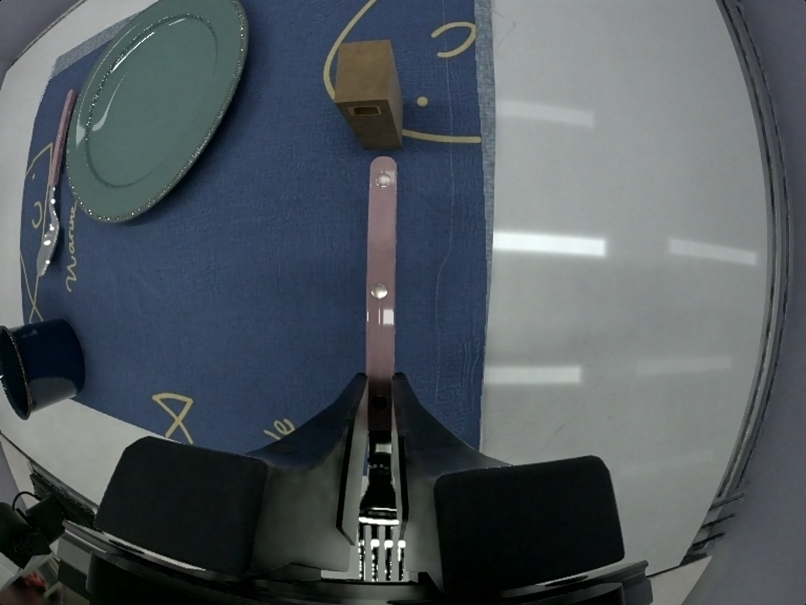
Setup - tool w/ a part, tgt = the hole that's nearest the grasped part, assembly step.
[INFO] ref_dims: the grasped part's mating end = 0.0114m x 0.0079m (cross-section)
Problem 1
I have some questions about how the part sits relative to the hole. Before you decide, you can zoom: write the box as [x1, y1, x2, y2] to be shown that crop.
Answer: [260, 50, 460, 250]
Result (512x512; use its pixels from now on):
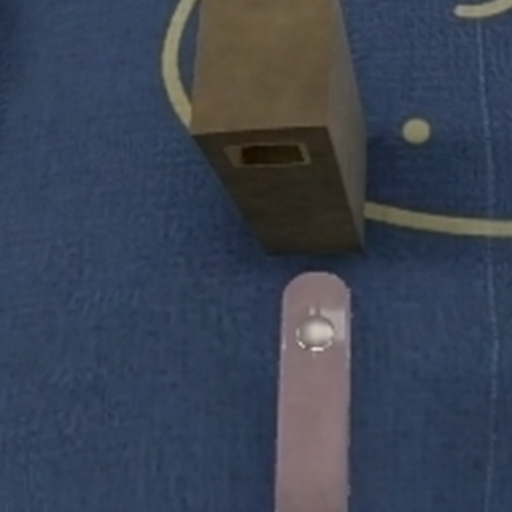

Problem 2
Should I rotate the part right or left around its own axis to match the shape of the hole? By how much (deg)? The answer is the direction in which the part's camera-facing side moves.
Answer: Left, 5°

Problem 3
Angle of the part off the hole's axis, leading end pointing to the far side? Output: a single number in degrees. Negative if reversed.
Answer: +7

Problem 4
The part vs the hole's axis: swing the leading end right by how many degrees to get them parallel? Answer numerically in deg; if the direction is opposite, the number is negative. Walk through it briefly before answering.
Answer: Leading end at (317, 279)
30 mm back along its center line: (313, 446)
If it were straight, that would be at (314, 449)
The difference has a component of 1.2 px left
At about 6.03 px/mm, that's 1.2 / 6.03 = 0.2 mm
Its back end leans asin(0.2 / 30) = 0° that way
So: 0

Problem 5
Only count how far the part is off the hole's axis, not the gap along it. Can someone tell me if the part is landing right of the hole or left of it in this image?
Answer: It's landing right of it.

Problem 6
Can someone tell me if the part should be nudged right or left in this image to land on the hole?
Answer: It should be nudged left.
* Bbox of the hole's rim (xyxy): [229, 143, 305, 166]
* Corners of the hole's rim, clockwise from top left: (229, 147), (297, 143), (305, 162), (240, 166)
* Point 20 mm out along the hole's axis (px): (263, 255)
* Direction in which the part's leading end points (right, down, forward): [0.01, -1.00, 0.01]
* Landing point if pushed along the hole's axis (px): (321, 149)
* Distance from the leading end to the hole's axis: 10.0 mm
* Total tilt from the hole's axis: 7°
